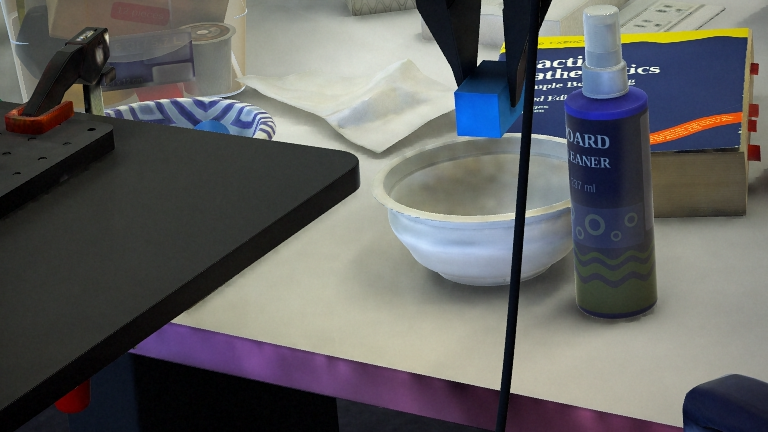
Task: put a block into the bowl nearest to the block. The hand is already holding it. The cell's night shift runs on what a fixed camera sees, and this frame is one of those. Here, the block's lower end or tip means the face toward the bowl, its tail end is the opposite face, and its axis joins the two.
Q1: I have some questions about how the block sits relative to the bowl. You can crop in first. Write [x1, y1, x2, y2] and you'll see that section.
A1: [310, 0, 720, 410]
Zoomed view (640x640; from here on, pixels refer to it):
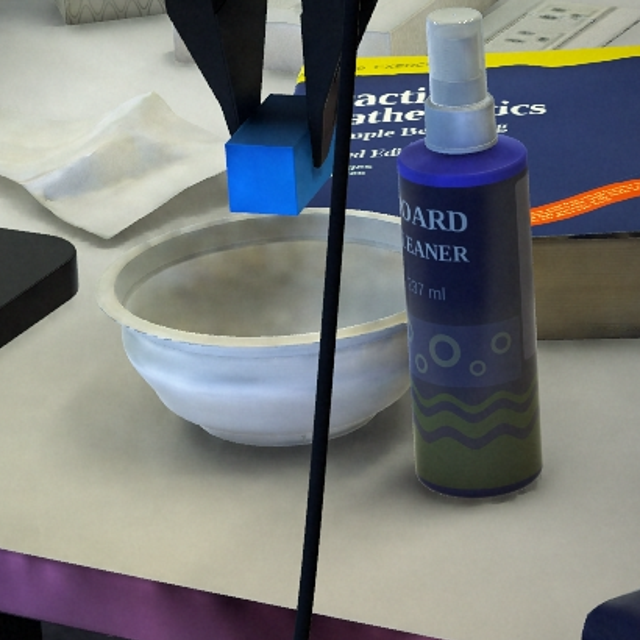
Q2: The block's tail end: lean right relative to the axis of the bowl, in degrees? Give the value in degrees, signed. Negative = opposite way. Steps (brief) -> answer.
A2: Lower end at [286, 187]
30 mm back along its center line: [281, 119]
If it were straight, that would be at [281, 119]
The difference has a component of 0.2 px left
At about 2.44 px/mm, that's 0.2 / 2.44 = 0.1 mm
Its tail end leans asin(0.1 / 30) = 0° that way
Answer: 0
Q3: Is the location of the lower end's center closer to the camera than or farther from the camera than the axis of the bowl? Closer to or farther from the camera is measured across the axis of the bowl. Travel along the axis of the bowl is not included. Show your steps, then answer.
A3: Lower end at [286, 187], bowl at [282, 274]
Gap along the axis ≈ 31.1 mm
Pushed straight in, it lands at [291, 258]
Its miss has a component of 16.0 px farther from the camera
Scale that way ≈ 0.87 px/mm
Offset = 16.0 / 0.87 = 18.4 mm
Answer: farther
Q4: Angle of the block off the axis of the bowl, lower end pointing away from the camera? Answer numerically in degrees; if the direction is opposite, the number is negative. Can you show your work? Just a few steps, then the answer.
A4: Lower end at [286, 187]
30 mm back along its center line: [281, 119]
If it were straight, that would be at [281, 119]
The difference has a component of 0.3 px closer to the camera
At about 0.81 px/mm, that's 0.3 / 0.81 = 0.4 mm
Its tail end leans asin(0.4 / 30) = 1° that way, so its lower end points farther from the camera
Answer: 1
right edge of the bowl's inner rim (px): [451, 262]
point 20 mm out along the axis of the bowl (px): [279, 229]
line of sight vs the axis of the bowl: 69°
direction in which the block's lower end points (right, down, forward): [0.08, 0.92, 0.38]
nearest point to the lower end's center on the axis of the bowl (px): [277, 204]
